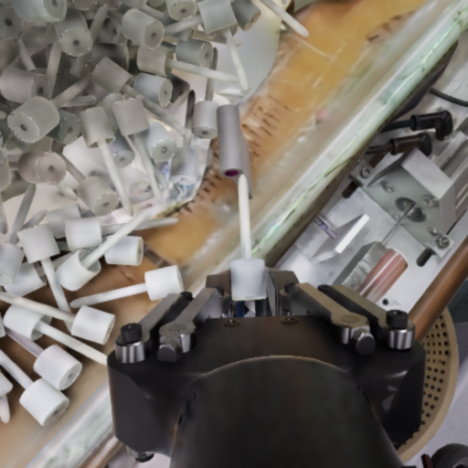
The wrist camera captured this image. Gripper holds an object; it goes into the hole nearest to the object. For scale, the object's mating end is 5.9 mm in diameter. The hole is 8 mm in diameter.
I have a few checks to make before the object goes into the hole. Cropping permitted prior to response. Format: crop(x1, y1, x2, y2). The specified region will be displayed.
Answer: crop(180, 130, 280, 230)
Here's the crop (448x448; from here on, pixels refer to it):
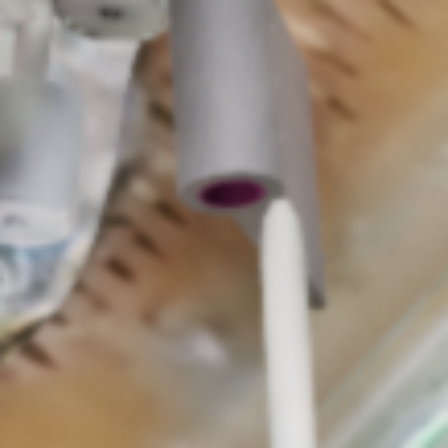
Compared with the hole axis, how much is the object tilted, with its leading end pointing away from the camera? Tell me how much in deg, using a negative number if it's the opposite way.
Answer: -1
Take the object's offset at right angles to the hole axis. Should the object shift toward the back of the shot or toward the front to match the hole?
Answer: Toward the back
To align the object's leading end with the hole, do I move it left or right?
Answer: Left
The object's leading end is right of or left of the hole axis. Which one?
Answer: Right
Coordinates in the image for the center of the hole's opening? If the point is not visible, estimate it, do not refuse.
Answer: (232, 194)
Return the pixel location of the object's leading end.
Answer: (280, 199)
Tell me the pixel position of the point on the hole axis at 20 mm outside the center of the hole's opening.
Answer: (241, 332)
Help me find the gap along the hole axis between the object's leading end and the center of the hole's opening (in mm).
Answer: 2.7
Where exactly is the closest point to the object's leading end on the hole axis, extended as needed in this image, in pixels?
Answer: (233, 212)
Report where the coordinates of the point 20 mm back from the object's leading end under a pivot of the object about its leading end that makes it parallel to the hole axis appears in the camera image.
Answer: (290, 340)
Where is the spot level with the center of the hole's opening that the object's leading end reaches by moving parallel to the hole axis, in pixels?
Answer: (278, 181)
